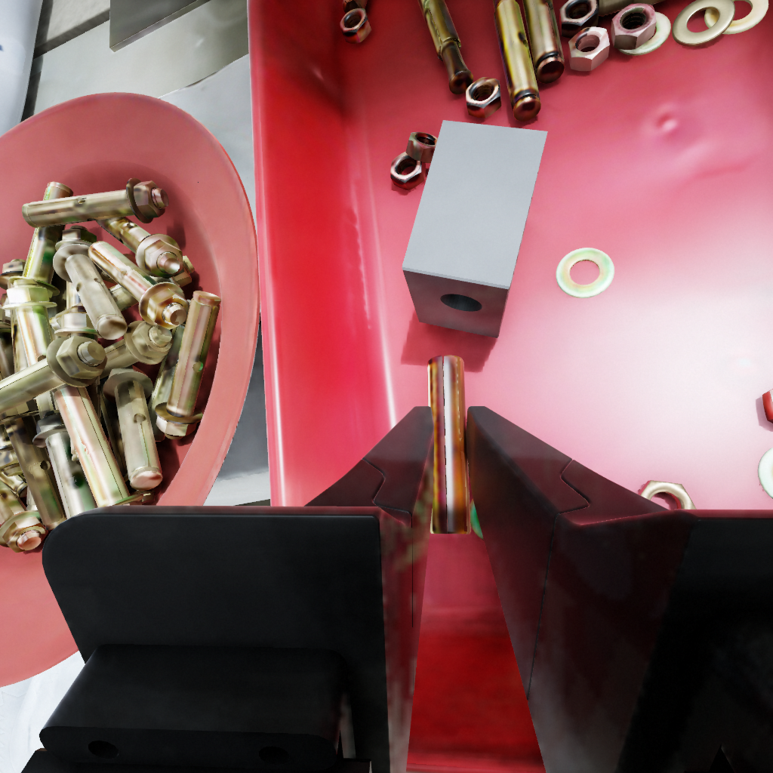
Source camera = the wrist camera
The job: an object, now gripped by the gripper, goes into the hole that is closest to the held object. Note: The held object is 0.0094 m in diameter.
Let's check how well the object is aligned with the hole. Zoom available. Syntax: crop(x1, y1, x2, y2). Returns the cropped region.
crop(320, 220, 610, 510)
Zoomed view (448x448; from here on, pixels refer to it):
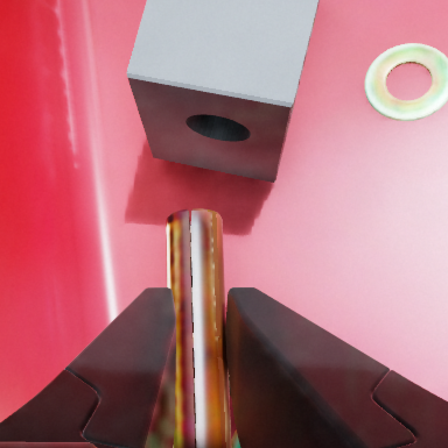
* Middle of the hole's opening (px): (217, 128)
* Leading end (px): (193, 218)
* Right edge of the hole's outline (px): (250, 136)
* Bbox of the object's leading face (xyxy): [165, 207, 222, 227]
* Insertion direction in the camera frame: [0.26, -0.96, 0.14]
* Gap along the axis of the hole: 17.1 mm
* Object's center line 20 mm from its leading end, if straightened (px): (163, 333)
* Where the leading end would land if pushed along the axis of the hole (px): (218, 123)

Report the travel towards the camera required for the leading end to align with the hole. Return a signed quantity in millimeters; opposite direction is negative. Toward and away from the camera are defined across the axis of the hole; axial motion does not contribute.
-2.4

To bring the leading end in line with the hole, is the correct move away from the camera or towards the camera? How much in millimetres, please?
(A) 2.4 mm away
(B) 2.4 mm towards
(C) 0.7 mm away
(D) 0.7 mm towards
A

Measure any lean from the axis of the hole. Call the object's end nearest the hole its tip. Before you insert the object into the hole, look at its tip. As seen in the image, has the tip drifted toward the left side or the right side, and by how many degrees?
The left side, 15 degrees

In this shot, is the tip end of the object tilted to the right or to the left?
It's tilted to the left.

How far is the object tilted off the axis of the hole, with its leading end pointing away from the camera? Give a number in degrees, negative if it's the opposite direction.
9

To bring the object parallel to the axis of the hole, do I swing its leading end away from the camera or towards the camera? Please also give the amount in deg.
9° towards
